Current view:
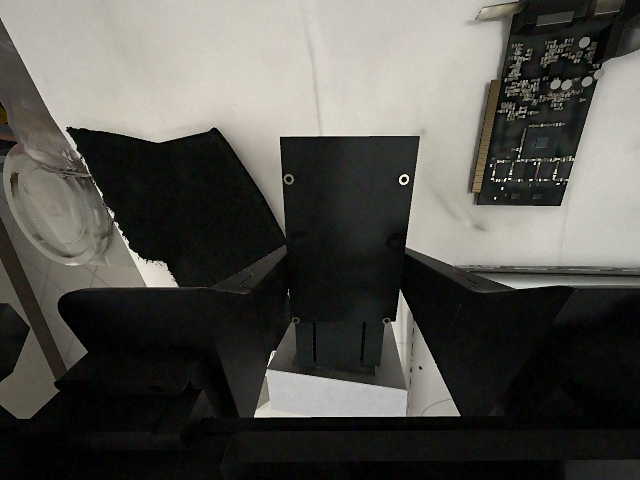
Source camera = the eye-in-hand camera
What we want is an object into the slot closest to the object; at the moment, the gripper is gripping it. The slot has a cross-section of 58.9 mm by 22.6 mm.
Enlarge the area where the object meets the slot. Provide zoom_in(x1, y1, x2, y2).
zoom_in(170, 90, 550, 470)
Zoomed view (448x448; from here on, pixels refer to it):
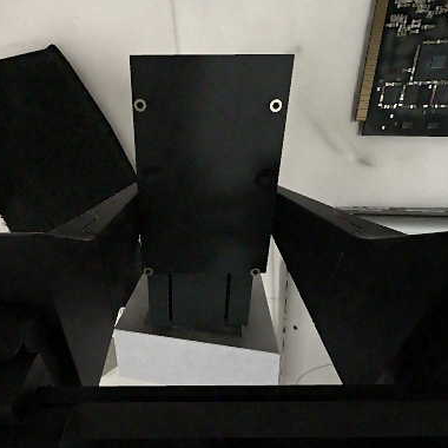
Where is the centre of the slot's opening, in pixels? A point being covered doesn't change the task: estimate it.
(194, 314)
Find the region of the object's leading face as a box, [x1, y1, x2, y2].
[150, 297, 247, 326]
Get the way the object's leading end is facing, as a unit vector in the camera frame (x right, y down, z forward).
[0.01, 0.95, 0.30]
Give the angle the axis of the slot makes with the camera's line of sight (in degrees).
46°
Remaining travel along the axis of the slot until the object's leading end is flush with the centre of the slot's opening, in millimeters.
2 mm
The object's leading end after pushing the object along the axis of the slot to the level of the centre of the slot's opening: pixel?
(197, 314)
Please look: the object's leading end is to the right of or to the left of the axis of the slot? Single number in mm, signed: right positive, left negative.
2
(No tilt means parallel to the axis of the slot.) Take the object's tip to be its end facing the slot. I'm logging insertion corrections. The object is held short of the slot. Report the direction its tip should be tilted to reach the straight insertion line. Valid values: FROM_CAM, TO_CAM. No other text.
TO_CAM
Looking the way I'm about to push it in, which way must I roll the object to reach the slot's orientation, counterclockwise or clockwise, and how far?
Clockwise, 12°.
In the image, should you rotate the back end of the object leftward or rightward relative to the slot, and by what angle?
Leftward, 2°
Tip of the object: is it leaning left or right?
Left.
